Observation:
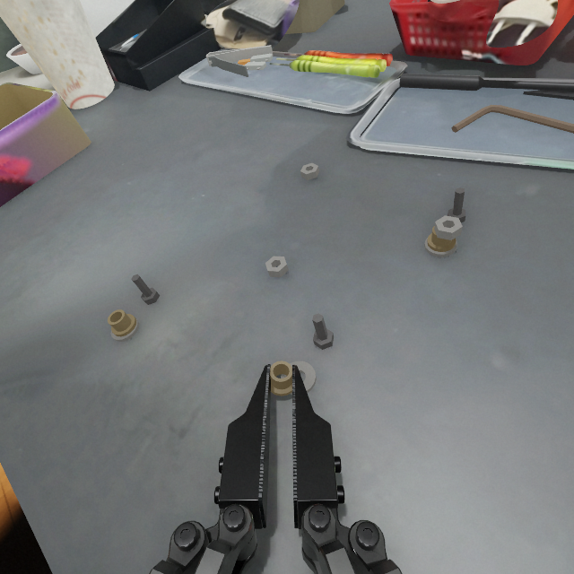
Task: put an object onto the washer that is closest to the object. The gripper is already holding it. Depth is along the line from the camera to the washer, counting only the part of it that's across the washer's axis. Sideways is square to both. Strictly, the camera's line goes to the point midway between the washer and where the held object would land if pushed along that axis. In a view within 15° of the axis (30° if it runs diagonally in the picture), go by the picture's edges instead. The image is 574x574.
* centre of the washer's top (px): (297, 377)
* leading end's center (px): (282, 381)
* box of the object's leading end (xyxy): [266, 367, 297, 395]
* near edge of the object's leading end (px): (288, 394)
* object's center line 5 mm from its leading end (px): (281, 375)
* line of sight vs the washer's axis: 29°
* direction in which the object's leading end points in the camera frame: [0.03, 0.66, 0.75]
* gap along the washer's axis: 2.0 mm
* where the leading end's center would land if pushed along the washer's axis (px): (283, 383)
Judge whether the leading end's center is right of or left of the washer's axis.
left
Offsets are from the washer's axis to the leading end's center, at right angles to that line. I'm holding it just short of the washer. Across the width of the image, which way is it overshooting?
To the left.
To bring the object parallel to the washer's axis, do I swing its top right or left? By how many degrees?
11° left
